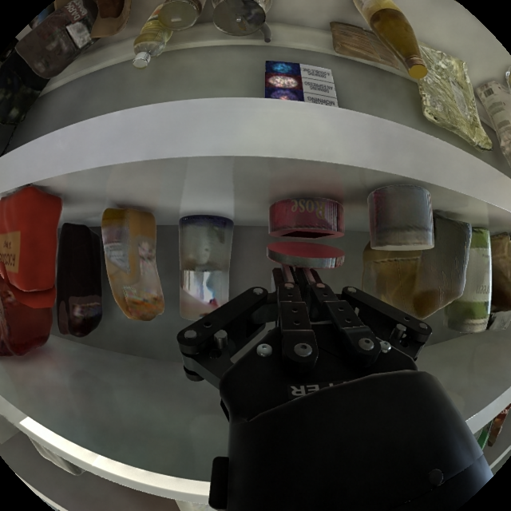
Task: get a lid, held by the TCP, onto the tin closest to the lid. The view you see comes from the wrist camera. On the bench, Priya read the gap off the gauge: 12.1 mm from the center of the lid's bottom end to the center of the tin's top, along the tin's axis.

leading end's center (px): (306, 248)
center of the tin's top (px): (306, 235)
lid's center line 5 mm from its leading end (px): (305, 254)
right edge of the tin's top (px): (344, 235)
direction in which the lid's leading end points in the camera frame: [0.04, -0.97, -0.23]
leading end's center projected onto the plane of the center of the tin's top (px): (306, 234)
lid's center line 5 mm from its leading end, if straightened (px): (306, 254)
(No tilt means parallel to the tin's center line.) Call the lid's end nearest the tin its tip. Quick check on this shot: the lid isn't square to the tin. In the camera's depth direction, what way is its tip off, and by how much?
Toward the camera, 15°
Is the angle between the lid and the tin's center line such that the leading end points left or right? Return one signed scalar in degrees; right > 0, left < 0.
5
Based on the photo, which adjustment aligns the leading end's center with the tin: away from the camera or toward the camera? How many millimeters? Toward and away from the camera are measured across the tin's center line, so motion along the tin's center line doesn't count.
Unclear from this view: somewhere between 3.0 mm away and 31.0 mm away. A closer look or another angle would help.
